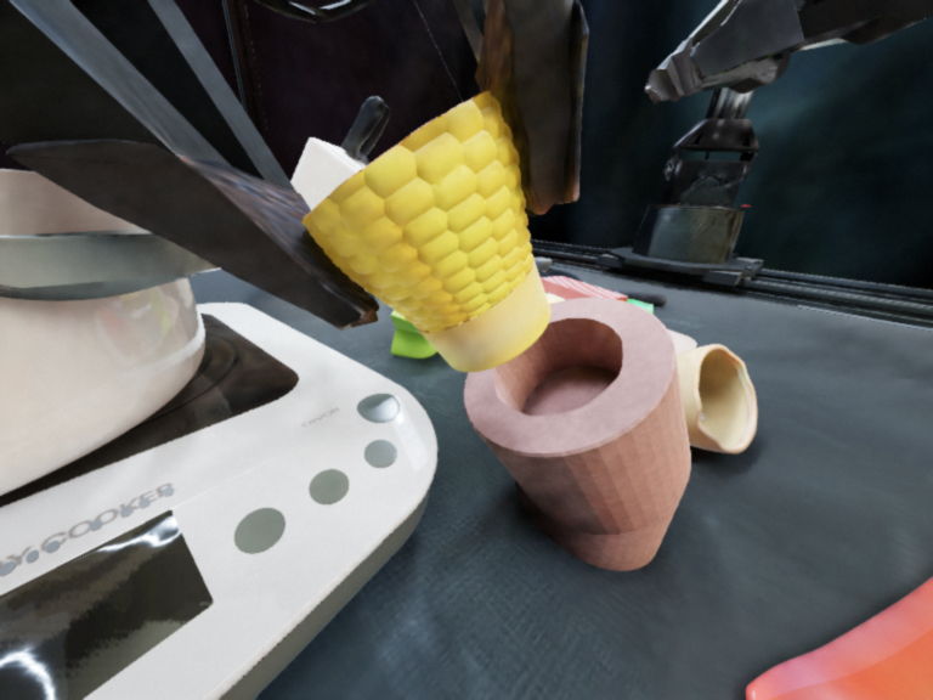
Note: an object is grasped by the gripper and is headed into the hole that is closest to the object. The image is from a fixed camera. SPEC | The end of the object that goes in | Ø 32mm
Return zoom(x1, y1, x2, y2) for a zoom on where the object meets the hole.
zoom(280, 70, 710, 500)
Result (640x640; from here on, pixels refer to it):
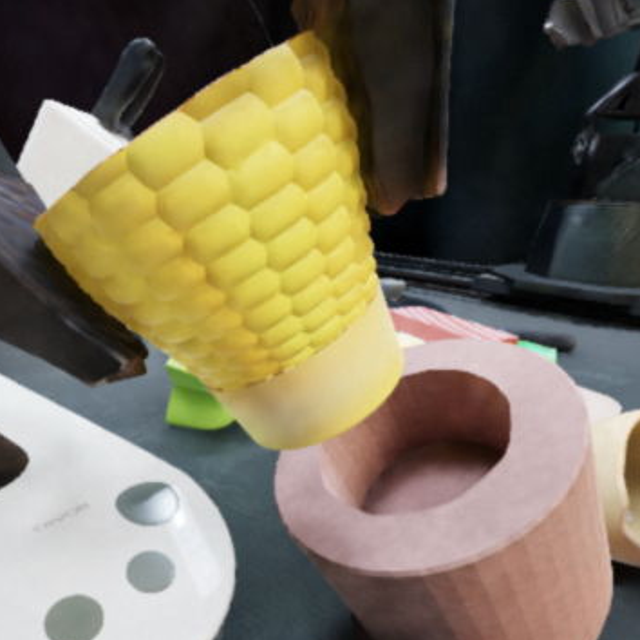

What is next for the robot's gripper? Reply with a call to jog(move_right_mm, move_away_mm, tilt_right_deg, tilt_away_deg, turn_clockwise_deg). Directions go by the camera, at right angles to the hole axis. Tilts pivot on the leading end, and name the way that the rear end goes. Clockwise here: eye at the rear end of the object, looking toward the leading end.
jog(8.6, 0.8, 1, -5, 0)

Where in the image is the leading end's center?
[324, 392]

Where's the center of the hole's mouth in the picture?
[407, 434]

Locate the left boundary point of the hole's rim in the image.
[320, 476]

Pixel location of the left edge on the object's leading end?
[251, 432]

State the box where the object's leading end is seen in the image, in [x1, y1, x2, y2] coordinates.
[252, 340, 405, 453]

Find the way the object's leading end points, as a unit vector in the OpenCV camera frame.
[0.50, 0.74, 0.46]

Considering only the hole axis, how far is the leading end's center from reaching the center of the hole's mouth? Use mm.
15.9 mm

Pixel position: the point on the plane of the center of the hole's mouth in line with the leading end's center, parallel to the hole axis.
[362, 459]
